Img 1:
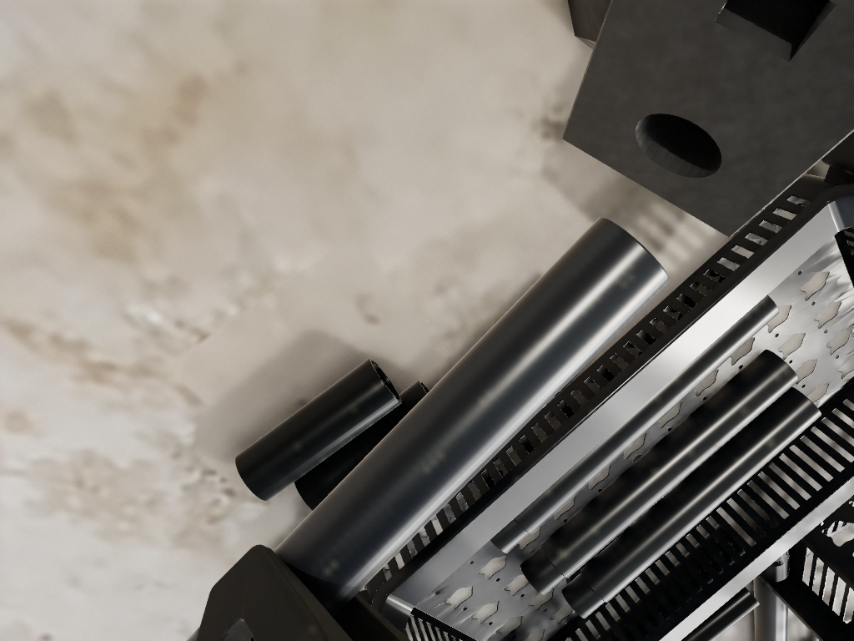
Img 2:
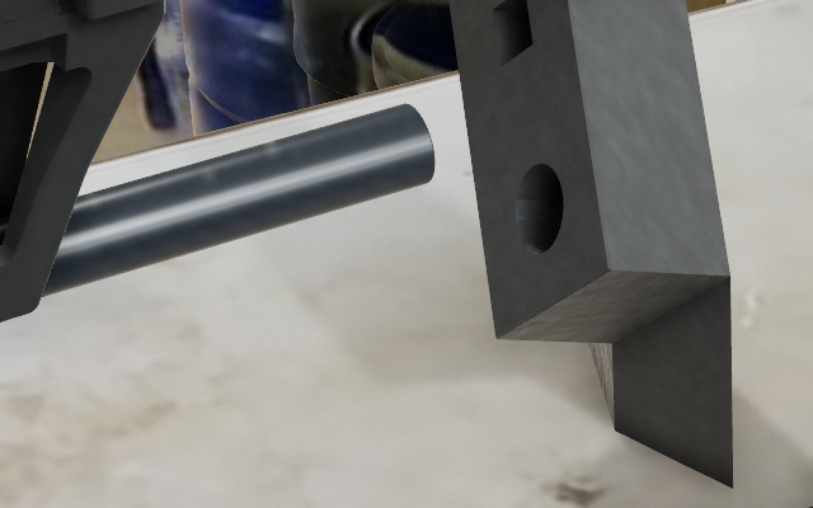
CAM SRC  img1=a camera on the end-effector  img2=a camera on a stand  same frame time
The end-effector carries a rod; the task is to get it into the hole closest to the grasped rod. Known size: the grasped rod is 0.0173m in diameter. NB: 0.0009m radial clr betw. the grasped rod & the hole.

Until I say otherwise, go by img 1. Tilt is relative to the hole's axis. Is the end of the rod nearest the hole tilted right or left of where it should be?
right

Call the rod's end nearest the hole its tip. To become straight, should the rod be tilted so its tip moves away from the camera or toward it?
It should be tilted so its tip moves away from the camera.

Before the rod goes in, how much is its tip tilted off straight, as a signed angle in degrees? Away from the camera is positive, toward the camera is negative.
-15°

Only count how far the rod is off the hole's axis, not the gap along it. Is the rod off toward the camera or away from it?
toward

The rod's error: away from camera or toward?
Toward the camera.

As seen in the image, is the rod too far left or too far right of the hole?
Too far right

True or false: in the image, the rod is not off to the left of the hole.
True

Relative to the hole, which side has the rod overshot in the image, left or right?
Right
